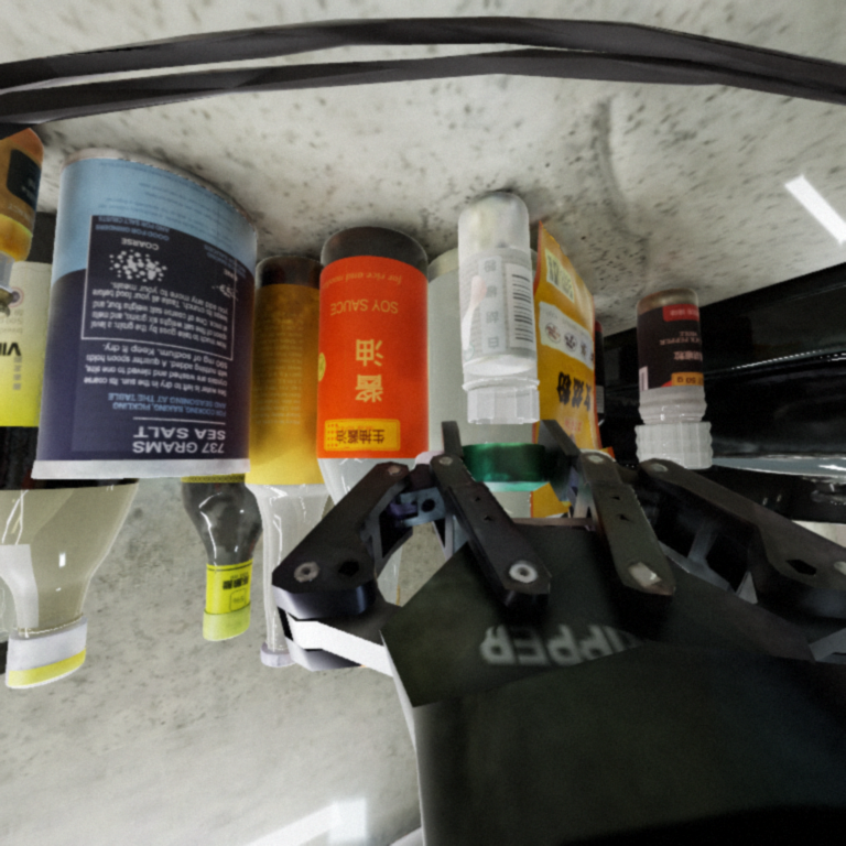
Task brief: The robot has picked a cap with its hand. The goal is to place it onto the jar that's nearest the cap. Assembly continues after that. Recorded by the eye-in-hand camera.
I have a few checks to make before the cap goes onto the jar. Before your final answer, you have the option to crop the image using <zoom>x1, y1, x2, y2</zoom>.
<zoom>420, 360, 600, 540</zoom>
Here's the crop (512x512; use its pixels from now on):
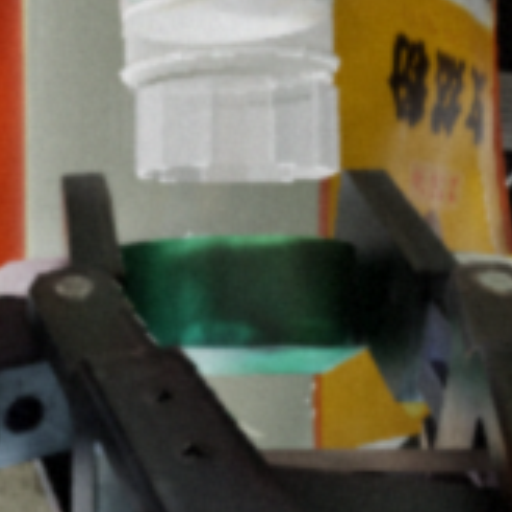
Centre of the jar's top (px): (233, 175)
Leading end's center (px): (224, 249)
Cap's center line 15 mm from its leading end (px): (228, 343)
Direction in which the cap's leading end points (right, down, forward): [0.00, -0.98, 0.17]
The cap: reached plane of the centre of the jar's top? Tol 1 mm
No
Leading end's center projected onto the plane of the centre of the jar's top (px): (222, 165)
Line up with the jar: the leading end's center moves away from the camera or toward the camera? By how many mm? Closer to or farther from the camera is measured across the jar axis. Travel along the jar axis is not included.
Unclear from this view: somewhere between 7.0 mm away and 32.0 mm away. I'd look again from closer, or from another side.
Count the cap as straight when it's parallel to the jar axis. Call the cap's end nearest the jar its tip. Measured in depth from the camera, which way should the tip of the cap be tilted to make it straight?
Toward the camera
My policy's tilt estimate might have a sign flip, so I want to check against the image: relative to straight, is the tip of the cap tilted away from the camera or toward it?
The tip is tilted away from the camera.
